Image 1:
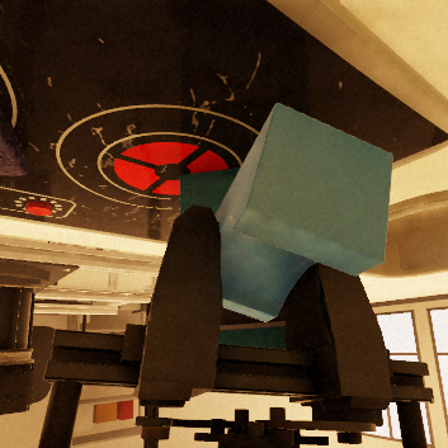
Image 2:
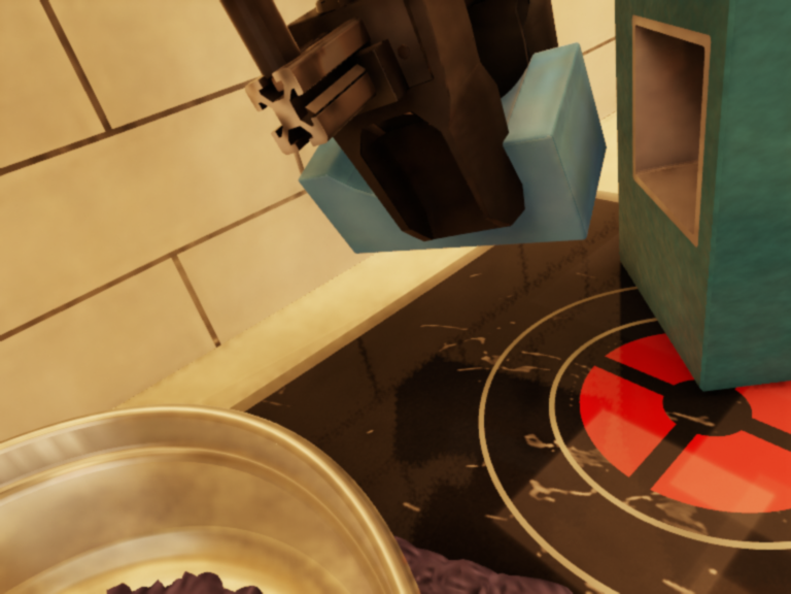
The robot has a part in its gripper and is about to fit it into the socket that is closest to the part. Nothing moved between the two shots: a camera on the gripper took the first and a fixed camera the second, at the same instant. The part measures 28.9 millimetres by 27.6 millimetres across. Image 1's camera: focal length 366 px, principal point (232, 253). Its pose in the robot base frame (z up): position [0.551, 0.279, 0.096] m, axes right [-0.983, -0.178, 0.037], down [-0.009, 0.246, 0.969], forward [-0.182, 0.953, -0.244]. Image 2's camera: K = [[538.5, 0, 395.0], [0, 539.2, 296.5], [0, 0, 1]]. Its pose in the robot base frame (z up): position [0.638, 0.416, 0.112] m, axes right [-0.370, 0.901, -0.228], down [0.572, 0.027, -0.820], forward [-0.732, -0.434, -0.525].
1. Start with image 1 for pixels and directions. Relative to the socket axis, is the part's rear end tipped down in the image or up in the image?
Up
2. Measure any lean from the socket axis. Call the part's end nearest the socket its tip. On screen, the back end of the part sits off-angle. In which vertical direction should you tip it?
Down
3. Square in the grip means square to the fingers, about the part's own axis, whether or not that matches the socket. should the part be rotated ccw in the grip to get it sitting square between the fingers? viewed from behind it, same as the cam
yes
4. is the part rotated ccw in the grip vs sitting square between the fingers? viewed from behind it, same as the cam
no
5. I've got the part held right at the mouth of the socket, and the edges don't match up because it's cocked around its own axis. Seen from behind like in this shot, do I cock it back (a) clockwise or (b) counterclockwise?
b
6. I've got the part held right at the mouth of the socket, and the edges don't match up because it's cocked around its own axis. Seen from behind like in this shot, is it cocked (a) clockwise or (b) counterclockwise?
a
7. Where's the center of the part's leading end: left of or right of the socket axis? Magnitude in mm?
0.2 mm left
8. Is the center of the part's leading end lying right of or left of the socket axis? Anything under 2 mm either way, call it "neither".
neither
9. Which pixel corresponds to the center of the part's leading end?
(236, 272)
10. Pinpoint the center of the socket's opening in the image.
(243, 280)
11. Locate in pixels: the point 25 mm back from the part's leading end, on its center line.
(262, 246)
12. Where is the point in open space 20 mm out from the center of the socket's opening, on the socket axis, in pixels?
(235, 271)
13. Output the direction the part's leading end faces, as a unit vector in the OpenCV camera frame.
[-0.28, 0.35, 0.89]
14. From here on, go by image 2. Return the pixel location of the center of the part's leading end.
(583, 142)
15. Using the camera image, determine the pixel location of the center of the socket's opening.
(662, 124)
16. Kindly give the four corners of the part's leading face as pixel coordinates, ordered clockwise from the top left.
(579, 39), (607, 147), (587, 240), (551, 135)
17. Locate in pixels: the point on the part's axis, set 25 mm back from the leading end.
(472, 160)
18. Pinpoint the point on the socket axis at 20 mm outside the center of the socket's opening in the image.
(559, 145)
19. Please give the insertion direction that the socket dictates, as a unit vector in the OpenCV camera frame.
[0.97, -0.16, -0.17]
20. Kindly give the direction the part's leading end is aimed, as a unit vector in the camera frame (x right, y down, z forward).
[0.82, 0.00, -0.57]
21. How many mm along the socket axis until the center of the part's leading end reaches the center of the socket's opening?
15.3 mm
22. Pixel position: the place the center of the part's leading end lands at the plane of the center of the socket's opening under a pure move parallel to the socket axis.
(663, 126)
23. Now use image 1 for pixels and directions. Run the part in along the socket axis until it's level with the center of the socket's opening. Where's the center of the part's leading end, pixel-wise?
(242, 280)
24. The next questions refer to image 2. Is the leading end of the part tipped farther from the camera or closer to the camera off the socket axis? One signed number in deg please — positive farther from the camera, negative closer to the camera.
-27
